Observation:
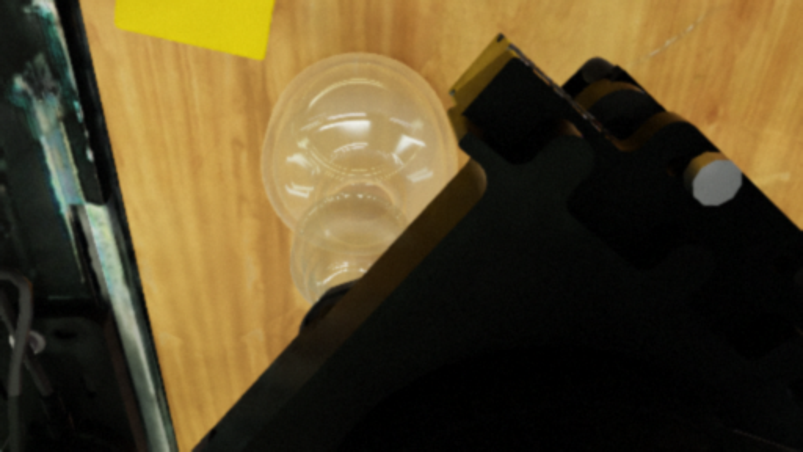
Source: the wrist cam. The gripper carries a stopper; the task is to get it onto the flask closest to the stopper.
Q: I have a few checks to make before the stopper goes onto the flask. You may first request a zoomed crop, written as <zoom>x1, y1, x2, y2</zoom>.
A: <zoom>270, 140, 490, 360</zoom>
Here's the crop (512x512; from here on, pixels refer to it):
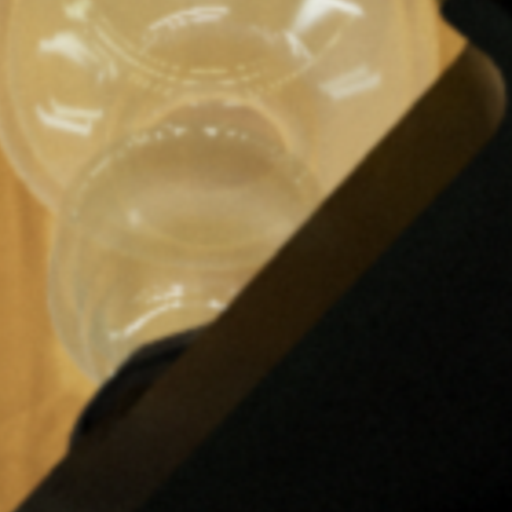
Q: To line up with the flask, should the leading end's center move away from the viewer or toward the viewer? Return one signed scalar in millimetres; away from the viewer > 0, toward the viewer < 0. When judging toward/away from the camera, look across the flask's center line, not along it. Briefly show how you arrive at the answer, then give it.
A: Leading end at (195,247), flask at (214,170)
Gap along the axis ≈ 20.9 mm
Pushed straight on, it lands at (194,167)
Its miss has a component of 3.9 px toward the viewer
Scale that way ≈ 5.79 px/mm
Offset = 3.9 / 5.79 = 0.7 mm
Final answer: 0.7
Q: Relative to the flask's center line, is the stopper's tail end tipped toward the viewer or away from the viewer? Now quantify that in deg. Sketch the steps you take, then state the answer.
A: Leading end at (195,247)
20 mm back along its center line: (195,321)
If it were straight, that would be at (196,337)
The difference has a component of 14.6 px toward the viewer
At about 6.36 px/mm, that's 14.6 / 6.36 = 2.3 mm
Its tail end leans asin(2.3 / 20) = 7° that way, so its leading end points away from the viewer
Final answer: 7° toward
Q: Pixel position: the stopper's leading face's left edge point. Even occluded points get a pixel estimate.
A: (51,249)
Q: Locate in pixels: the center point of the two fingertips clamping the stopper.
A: (206,362)
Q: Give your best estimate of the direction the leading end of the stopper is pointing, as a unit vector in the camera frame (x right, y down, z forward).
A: [-0.06, -0.44, 0.90]
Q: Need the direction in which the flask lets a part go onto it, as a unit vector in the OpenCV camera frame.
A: [-0.06, -0.54, 0.84]
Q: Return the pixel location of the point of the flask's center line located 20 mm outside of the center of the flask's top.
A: (216,247)
